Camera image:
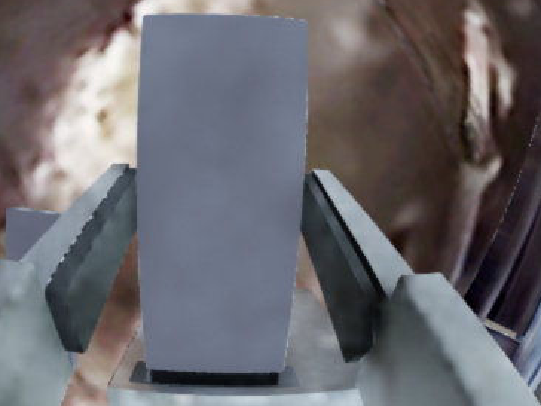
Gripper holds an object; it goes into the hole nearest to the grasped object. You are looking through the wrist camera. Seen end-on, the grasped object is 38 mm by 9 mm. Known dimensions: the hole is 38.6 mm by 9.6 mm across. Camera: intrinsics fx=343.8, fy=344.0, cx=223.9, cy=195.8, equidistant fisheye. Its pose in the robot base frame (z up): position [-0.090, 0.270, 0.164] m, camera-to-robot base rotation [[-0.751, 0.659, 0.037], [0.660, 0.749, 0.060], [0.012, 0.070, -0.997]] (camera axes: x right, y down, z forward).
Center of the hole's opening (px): (214, 376)
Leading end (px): (215, 364)
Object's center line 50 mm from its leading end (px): (219, 187)
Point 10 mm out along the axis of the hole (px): (215, 346)
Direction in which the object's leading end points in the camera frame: [-0.03, 0.99, 0.17]
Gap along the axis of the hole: 3.9 mm
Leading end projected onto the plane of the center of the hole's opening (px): (214, 375)
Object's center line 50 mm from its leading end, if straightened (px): (219, 185)
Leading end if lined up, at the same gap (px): (214, 365)

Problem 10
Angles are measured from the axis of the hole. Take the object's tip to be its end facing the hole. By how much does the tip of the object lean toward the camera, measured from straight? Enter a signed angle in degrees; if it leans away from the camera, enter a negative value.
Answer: -6°

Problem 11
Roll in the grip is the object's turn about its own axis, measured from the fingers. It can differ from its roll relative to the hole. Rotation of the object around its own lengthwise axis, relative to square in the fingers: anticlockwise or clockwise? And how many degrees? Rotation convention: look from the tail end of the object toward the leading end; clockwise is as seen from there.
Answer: Anticlockwise, 1°

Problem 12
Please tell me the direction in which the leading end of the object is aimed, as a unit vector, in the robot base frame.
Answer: [0.68, 0.73, -0.10]

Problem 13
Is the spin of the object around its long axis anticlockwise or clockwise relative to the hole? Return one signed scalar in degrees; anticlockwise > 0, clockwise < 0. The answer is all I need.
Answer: 1

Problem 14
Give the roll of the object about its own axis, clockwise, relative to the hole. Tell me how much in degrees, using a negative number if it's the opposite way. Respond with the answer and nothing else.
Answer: -1

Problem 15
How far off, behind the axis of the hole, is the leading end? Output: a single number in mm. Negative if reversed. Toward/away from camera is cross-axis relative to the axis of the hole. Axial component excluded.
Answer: 0.6

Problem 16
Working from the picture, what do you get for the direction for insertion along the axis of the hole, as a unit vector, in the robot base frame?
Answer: [0.68, 0.73, 0.00]
